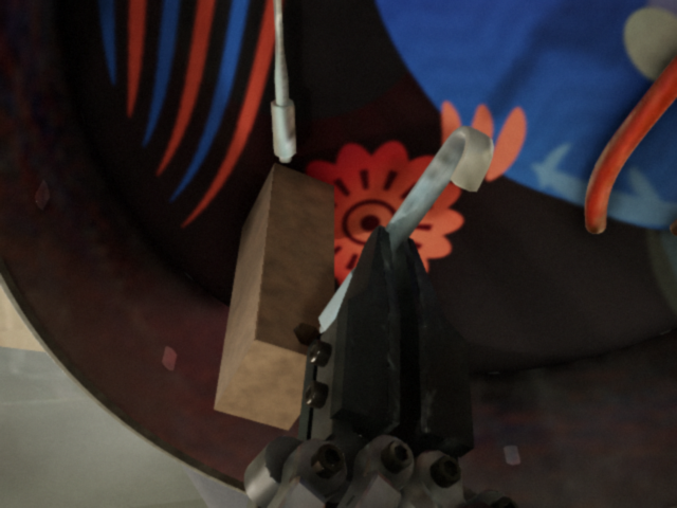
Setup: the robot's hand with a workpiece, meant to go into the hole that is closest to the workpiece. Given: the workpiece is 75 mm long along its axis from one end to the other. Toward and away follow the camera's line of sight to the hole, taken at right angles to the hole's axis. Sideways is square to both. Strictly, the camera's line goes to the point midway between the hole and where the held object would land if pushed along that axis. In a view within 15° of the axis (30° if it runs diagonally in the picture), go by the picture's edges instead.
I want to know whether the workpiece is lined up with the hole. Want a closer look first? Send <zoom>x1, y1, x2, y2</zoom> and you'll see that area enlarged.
<zoom>260, 310, 370, 420</zoom>
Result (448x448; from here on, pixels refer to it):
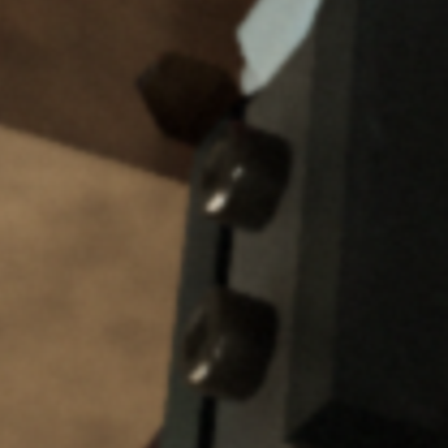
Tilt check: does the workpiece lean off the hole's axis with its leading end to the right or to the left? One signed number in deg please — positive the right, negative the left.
-1.4
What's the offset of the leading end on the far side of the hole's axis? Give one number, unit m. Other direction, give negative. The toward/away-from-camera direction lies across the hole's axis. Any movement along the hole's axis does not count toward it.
-0.0049
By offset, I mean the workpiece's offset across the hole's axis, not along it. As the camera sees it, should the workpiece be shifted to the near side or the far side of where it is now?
the far side
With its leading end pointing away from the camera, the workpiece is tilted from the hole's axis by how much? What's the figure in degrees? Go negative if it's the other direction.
-1.0
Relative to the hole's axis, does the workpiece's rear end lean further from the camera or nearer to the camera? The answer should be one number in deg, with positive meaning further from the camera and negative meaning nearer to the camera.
1.0
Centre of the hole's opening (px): [195, 102]
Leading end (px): [265, 92]
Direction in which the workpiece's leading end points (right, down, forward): [-0.46, 0.68, 0.57]
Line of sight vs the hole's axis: 47.8 deg
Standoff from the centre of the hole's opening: 0.0088 m
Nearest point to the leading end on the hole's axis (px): [246, 23]
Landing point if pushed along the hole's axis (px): [213, 170]
